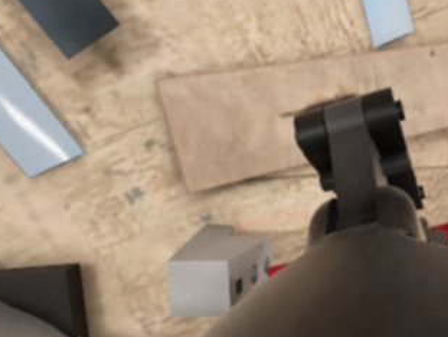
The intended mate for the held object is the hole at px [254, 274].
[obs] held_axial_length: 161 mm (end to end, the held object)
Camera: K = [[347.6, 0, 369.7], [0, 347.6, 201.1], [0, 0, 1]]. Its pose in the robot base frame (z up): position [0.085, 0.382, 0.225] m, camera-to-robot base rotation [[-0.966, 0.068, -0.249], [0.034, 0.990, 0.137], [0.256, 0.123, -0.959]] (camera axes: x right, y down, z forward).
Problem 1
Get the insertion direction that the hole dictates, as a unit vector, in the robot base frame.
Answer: [0.95, -0.01, -0.30]

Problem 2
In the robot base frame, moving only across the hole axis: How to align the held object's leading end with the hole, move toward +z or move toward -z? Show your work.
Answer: Move toward the bottom of the picture ≈ -1.0 mm, along [0.11, 0.94, 0.32]
Move away from the viewer ≈ 7.6 mm, along [-0.28, 0.34, -0.90]
z: -1.0 × 0.32 + 7.6 × -0.9 = -7.2 mm
Final answer: -z

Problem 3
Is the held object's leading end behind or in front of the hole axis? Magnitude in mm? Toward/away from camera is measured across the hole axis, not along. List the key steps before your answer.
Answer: Leading end at (271, 276), hole at (254, 274)
Gap along the axis ≈ 12.0 mm
Pushed straight in, it lands at (249, 276)
Its miss has a component of 5.4 px toward the viewer
Scale that way ≈ 0.71 px/mm
Offset = 5.4 / 0.71 = 7.6 mm
Final answer: In front, 7.6 mm

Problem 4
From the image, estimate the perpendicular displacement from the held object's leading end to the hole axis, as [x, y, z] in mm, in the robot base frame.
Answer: [-2.3, 1.6, -7.2]

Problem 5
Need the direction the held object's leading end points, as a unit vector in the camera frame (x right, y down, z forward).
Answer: [-0.96, 0.25, 0.09]

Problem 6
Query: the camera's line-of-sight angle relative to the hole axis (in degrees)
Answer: 69°
